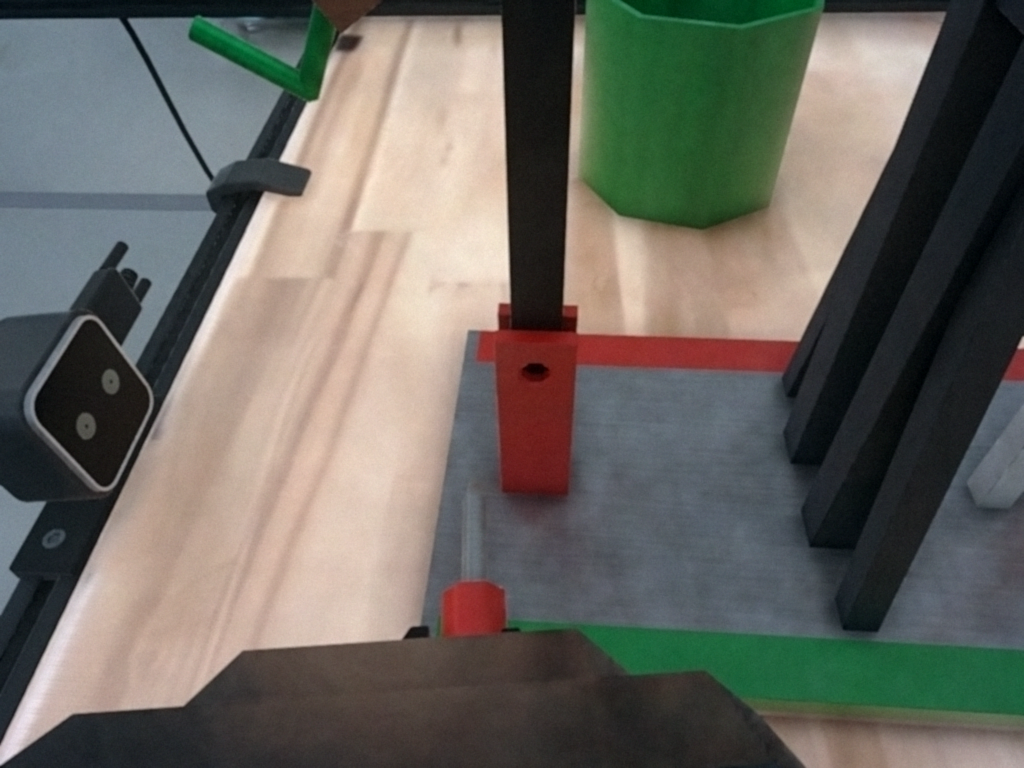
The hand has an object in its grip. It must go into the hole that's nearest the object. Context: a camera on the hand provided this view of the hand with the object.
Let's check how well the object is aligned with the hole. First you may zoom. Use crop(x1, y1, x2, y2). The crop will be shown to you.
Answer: crop(390, 290, 750, 650)
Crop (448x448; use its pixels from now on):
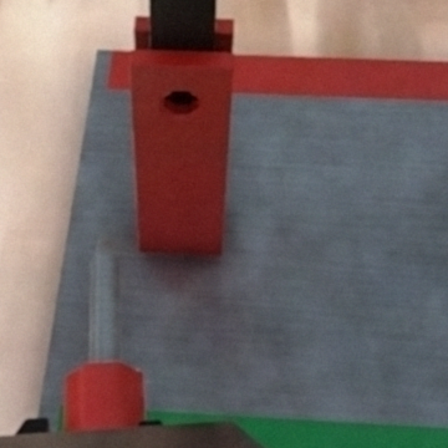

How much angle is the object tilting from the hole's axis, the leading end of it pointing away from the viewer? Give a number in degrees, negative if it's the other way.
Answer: 4

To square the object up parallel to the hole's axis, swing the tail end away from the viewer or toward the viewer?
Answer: away

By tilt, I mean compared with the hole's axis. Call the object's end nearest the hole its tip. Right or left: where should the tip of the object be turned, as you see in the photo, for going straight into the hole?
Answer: right

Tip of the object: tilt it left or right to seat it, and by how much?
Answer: Right by 6°

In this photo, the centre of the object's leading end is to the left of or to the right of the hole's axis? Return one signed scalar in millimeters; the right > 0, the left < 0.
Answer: -13.2

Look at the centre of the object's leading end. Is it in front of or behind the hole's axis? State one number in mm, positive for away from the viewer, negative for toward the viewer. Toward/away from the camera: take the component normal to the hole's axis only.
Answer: 13.0

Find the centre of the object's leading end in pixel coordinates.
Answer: [105, 240]

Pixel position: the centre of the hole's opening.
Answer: [180, 105]

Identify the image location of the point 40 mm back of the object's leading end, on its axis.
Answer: [105, 417]

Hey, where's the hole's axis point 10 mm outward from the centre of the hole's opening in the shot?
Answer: [178, 139]

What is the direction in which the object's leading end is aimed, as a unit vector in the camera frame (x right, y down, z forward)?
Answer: [-0.04, -0.69, 0.72]

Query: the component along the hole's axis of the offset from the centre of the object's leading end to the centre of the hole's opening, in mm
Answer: 28.3 mm

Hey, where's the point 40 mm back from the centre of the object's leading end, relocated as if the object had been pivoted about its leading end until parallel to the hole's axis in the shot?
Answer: [82, 423]

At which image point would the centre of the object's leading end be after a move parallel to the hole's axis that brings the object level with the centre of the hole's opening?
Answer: [118, 139]

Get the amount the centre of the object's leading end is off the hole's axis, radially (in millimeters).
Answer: 18.6 mm
